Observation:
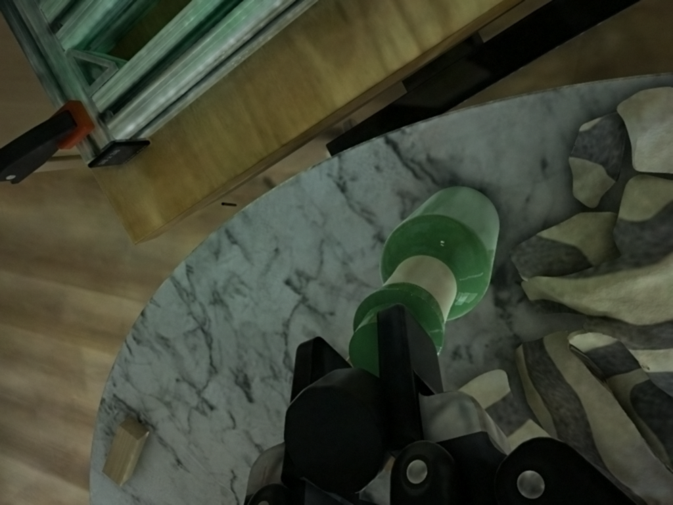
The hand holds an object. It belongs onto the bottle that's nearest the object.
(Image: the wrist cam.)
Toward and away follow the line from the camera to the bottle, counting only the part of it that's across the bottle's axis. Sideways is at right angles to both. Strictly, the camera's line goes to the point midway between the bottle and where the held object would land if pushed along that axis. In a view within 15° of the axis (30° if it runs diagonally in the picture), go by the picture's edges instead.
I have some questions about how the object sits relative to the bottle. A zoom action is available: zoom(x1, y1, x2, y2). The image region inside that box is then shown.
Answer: zoom(220, 270, 450, 500)
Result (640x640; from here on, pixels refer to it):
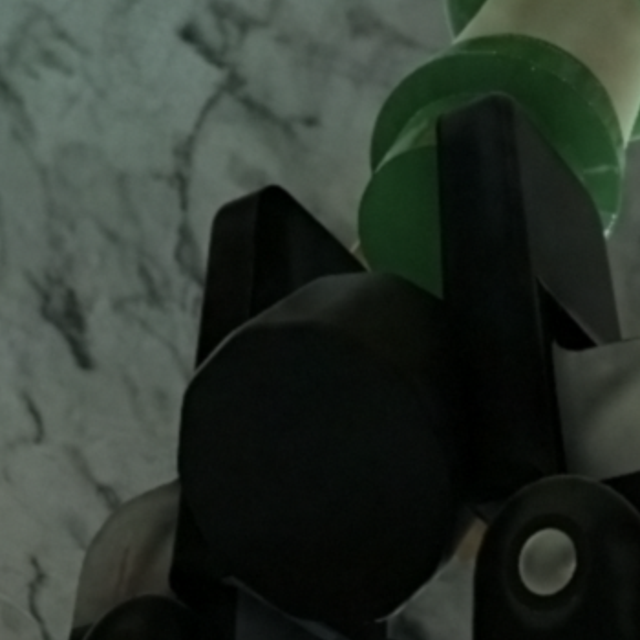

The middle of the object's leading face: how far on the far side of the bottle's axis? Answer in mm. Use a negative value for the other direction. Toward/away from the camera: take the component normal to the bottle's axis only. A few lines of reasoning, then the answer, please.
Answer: Leading end at (380,403), bottle at (453,240)
Gap along the axis ≈ 22.2 mm
Pushed straight on, it lands at (452,272)
Its miss has a component of 27.0 px further from the camera
Scale that way ≈ 8.66 px/mm
Offset = 27.0 / 8.66 = 3.1 mm
So: 3.1

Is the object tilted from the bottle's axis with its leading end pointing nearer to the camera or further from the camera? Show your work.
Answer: Leading end at (380,403)
10 mm back along its center line: (331,452)
If it were straight, that would be at (338,480)
The difference has a component of 17.6 px nearer to the camera
At about 10.23 px/mm, that's 17.6 / 10.23 = 1.7 mm
Its rear end leans asin(1.7 / 10) = 10° that way, so its leading end points further from the camera
So: further

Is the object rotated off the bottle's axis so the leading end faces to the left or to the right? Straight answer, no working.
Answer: right

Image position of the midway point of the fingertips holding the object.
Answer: (403,199)

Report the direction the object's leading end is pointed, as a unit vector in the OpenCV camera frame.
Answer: [0.41, -0.04, 0.91]

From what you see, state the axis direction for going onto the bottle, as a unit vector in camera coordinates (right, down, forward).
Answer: [0.36, -0.26, 0.89]
